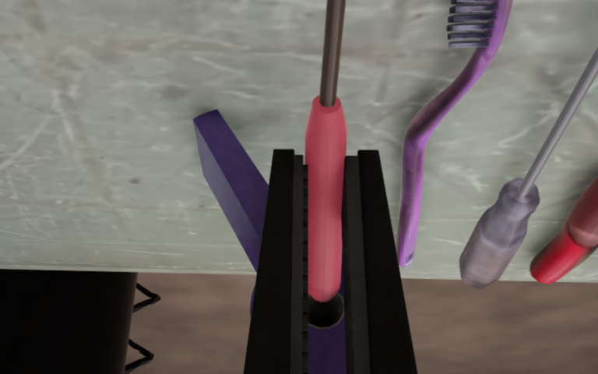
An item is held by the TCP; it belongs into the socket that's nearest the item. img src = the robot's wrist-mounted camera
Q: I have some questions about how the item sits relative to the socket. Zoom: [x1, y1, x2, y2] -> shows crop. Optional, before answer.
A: [220, 220, 360, 360]
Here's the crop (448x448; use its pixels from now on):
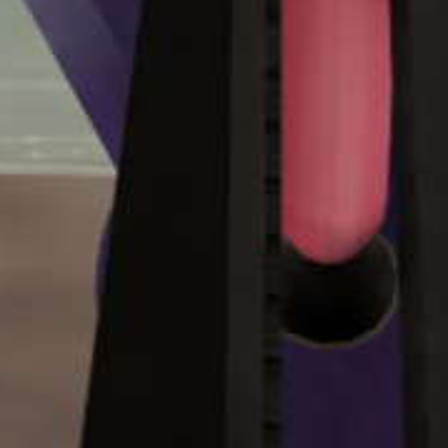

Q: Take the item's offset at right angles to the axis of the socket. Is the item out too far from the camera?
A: Yes

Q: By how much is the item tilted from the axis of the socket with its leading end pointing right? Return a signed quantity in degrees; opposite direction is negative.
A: 2

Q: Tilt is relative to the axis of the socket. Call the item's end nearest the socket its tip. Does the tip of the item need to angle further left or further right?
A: Further left

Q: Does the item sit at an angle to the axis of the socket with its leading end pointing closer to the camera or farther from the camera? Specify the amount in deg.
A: closer, 10°

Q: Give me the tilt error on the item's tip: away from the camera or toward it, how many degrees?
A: Toward the camera, 10°
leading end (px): (328, 230)
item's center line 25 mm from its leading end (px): (338, 63)
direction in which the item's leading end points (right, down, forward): [-0.01, 0.65, 0.76]
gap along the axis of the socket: 2.0 mm
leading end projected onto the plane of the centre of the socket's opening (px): (327, 238)
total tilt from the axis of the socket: 10°
